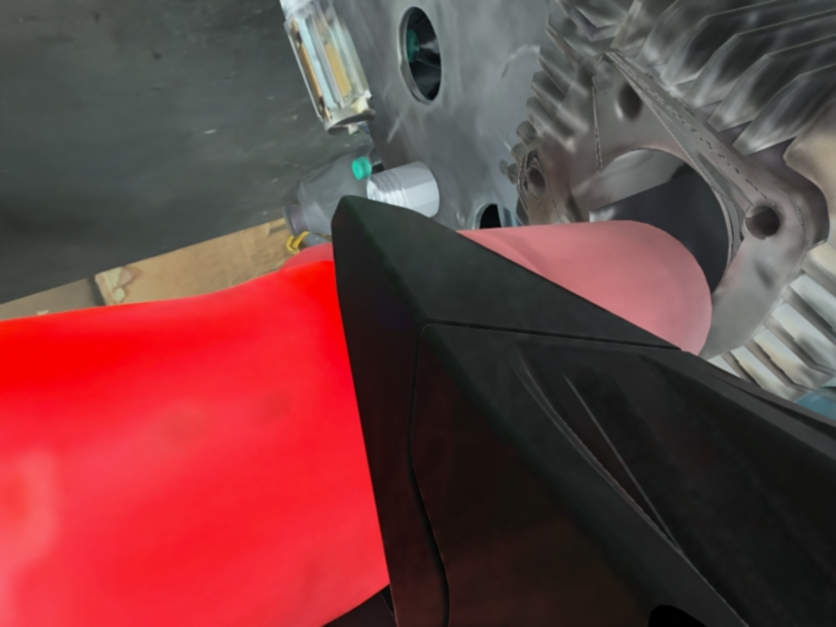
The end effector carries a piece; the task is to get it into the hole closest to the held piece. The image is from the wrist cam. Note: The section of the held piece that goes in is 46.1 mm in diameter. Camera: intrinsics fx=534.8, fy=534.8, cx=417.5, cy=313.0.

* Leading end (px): [616, 306]
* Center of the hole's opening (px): [648, 234]
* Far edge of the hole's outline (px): [597, 260]
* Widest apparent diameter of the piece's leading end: 175 px
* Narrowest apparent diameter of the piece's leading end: 165 px
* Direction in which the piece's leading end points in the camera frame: [0.67, -0.16, 0.73]
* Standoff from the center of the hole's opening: 21.0 mm
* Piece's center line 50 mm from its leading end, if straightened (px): [461, 380]
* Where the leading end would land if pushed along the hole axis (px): [671, 281]
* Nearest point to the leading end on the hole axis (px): [593, 257]
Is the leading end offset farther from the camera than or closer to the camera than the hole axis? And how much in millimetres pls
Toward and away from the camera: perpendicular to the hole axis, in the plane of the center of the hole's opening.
Closer, 0.1 mm
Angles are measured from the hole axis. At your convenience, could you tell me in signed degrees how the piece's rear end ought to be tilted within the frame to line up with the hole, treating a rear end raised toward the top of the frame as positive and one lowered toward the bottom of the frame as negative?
-3°
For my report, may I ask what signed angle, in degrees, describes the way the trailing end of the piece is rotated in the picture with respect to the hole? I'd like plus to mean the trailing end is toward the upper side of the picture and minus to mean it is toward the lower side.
+3°
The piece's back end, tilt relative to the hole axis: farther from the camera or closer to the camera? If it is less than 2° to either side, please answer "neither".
Closer
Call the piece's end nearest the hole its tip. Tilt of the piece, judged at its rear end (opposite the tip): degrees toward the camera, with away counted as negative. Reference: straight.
27°
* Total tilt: 27°
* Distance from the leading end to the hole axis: 14.7 mm
